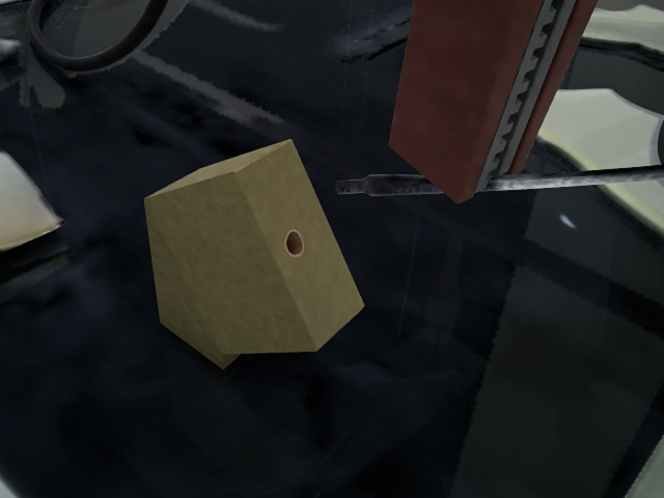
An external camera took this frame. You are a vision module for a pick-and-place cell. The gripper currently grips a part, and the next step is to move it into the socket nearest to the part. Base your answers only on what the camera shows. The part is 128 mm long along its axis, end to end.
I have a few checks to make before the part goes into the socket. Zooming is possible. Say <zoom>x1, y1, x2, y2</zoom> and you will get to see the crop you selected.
<zoom>240, 110, 420, 290</zoom>
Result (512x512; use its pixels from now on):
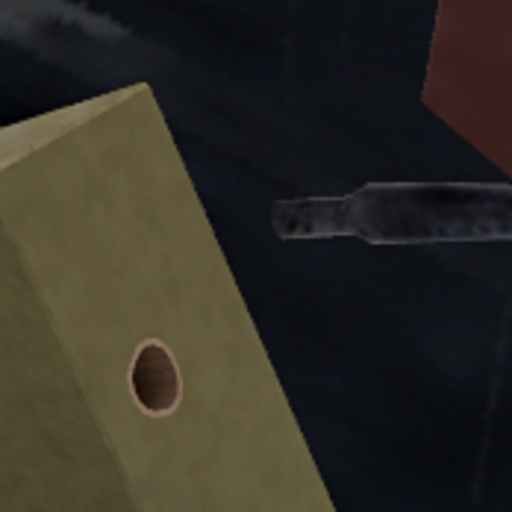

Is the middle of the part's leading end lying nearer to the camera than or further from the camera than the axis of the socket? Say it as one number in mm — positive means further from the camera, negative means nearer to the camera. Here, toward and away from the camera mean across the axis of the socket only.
3

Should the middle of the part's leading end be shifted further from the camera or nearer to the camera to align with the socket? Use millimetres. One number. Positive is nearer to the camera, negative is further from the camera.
3

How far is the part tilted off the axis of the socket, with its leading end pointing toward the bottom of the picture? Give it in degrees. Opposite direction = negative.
-7

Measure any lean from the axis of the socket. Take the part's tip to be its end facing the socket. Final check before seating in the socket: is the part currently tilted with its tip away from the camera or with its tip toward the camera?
It is tilted with its tip 4° away from the camera.

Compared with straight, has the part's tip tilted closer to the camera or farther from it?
Farther from the camera.

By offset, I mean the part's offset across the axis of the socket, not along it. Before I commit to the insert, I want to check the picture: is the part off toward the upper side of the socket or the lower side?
It's off toward the upper side in the picture.

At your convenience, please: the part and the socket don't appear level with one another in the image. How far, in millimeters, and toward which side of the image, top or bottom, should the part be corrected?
Toward the bottom, 10 mm

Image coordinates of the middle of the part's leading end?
(278, 219)

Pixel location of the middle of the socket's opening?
(155, 378)

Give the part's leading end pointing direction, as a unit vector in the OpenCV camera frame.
[-0.69, -0.02, 0.72]

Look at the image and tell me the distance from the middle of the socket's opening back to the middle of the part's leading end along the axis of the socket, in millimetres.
14

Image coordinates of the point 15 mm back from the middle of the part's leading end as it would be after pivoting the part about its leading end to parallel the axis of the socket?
(428, 183)

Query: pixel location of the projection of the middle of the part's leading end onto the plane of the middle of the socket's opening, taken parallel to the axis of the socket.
(158, 249)

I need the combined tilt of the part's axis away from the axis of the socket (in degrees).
9
